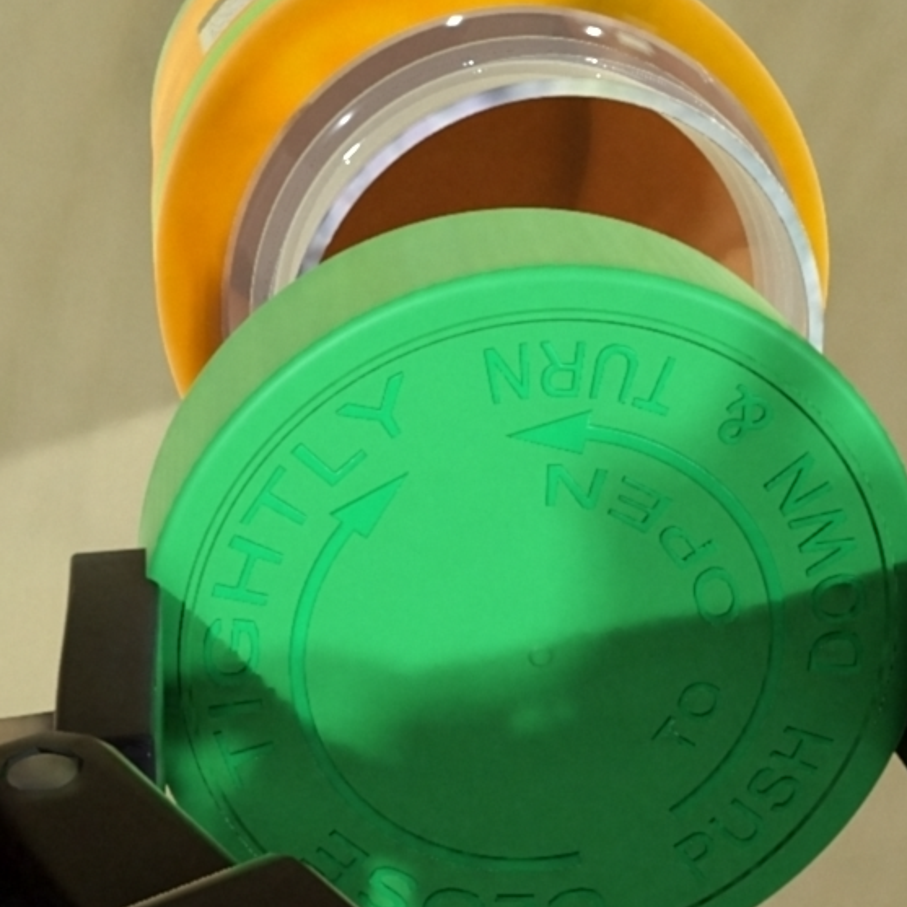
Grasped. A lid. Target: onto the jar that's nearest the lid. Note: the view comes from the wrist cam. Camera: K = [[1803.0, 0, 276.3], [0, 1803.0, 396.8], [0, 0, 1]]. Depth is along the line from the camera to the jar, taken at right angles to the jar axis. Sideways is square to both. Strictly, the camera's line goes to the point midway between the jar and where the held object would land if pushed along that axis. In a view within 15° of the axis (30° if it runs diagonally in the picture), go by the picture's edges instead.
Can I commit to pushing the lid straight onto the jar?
No. Shift the lid 15.6 mm to the right and 3.4 mm nearer to the camera. Then push it straight on.

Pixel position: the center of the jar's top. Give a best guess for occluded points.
(555, 355)

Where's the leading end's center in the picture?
(501, 564)

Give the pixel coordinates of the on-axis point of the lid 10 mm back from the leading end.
(521, 610)

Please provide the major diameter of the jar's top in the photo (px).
552

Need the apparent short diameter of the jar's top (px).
516

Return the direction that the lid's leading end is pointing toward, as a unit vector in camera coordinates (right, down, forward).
[-0.06, -0.33, 0.94]

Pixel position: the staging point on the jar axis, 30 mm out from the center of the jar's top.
(619, 442)

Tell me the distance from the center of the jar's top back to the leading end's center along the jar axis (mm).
33.7

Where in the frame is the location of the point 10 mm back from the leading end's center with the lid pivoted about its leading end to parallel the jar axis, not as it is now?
(521, 606)

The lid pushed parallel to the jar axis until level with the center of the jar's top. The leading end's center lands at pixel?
(449, 448)

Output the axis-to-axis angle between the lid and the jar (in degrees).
2
